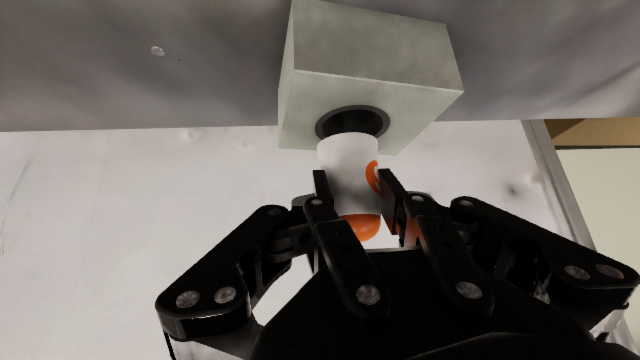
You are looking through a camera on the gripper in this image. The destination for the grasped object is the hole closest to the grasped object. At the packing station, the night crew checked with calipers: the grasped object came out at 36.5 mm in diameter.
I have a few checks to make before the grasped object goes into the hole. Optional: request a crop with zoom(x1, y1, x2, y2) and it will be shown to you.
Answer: zoom(270, 90, 460, 280)
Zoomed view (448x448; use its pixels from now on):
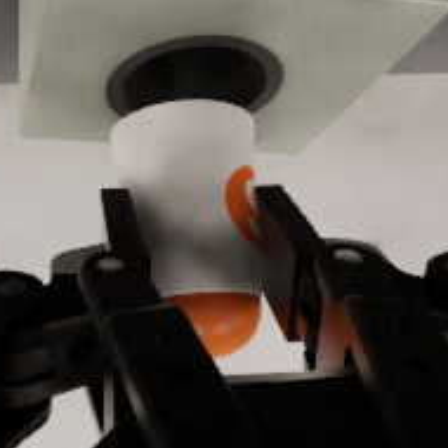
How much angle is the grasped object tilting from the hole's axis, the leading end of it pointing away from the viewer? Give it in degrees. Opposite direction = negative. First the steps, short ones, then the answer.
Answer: If it were straight, the grasped object would be seen about 62° from end-on
It's seen about 66° from end-on
Its back end leans 66 - 62 = 4° away from the viewer, so its leading end points toward the viewer
Answer: -4
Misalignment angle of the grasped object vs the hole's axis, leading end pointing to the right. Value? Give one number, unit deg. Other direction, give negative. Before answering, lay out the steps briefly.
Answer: Leading end at (181,132)
50 mm back along its center line: (199,328)
If it were straight, that would be at (200,326)
The difference has a component of 1.0 px to the left
At about 4.35 px/mm, that's 1.0 / 4.35 = 0.2 mm
Its back end leans asin(0.2 / 50) = 0° that way
Answer: 0
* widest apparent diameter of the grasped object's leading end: 144 px
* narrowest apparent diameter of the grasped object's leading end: 59 px
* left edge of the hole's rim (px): (121,97)
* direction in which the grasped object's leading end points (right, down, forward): [-0.05, -0.95, 0.31]
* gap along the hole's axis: 11.4 mm
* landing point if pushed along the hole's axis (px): (178,94)
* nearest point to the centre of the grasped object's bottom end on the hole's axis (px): (197,127)
